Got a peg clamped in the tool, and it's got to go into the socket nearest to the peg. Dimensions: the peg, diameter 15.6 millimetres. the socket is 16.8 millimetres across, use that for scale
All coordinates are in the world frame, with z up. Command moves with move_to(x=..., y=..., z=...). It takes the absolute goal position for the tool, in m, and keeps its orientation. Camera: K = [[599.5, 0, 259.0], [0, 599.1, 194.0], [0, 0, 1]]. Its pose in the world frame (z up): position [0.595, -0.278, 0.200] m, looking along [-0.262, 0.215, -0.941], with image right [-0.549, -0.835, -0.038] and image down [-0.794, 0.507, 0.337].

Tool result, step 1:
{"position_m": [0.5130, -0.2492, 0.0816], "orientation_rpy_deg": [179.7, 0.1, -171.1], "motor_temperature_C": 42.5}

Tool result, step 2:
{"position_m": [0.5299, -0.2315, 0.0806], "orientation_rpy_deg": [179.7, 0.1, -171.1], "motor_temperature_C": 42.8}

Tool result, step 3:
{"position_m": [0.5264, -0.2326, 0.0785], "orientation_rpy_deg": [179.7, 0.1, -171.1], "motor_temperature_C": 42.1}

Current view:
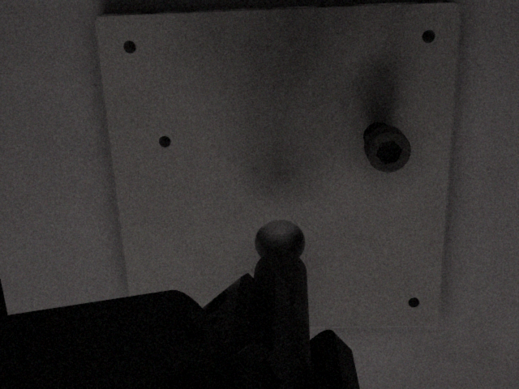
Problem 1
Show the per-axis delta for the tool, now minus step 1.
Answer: [0.0134, 0.0166, -0.0031]
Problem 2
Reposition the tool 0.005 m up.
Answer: move_to(x=0.5264, y=-0.2326, z=0.0835)
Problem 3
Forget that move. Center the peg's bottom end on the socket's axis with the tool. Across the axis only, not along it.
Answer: move_to(x=0.5252, y=-0.2315, z=0.0785)
